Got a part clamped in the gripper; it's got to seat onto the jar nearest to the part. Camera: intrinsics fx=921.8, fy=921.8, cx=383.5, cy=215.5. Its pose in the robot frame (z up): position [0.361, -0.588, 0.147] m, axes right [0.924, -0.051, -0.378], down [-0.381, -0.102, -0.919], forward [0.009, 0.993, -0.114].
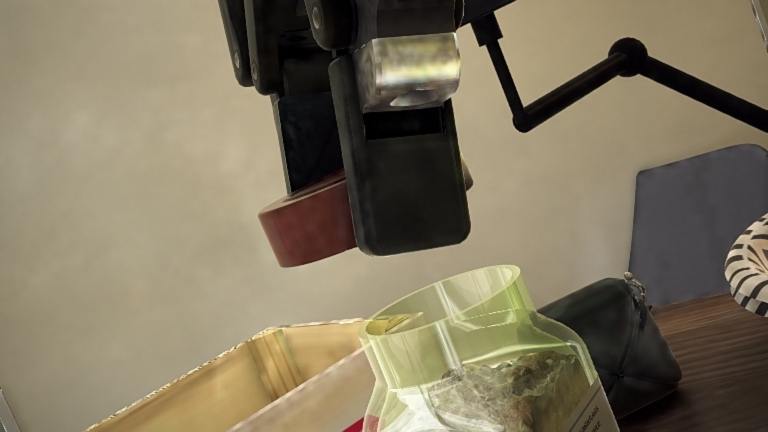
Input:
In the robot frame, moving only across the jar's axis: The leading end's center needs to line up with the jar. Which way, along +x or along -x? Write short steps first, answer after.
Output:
Move right ≈ 6.0 mm, along [1.00, -0.01, 0.00]
Move farther from the camera ≈ 2.0 mm, along [0.01, 1.00, 0.00]
x: 6.0 × 1.0 + 2.0 × 0.01 = 6.0 mm
=> +x
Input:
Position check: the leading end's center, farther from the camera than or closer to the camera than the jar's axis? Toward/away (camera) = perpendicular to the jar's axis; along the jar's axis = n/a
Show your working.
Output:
Leading end at [376, 223], jar at [437, 300]
Gap along the axis ≈ 21.2 mm
Pushed straight on, it lands at [413, 312]
Its miss has a component of 2.0 px closer to the camera
Scale that way ≈ 1.01 px/mm
Offset = 2.0 / 1.01 = 2.0 mm
=> closer
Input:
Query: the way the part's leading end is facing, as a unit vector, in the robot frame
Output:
[0.02, 0.00, -1.00]
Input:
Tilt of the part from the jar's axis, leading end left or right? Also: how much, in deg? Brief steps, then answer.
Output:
Leading end at [376, 223]
10 mm back along its center line: [358, 181]
If it were straight, that would be at [358, 180]
The difference has a component of 0.7 px left
At about 4.66 px/mm, that's 0.7 / 4.66 = 0.2 mm
Its tail end leans asin(0.2 / 10) = 1° that way, so its leading end points right
=> 1° right
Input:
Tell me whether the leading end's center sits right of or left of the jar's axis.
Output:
left
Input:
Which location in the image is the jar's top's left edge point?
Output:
[356, 333]
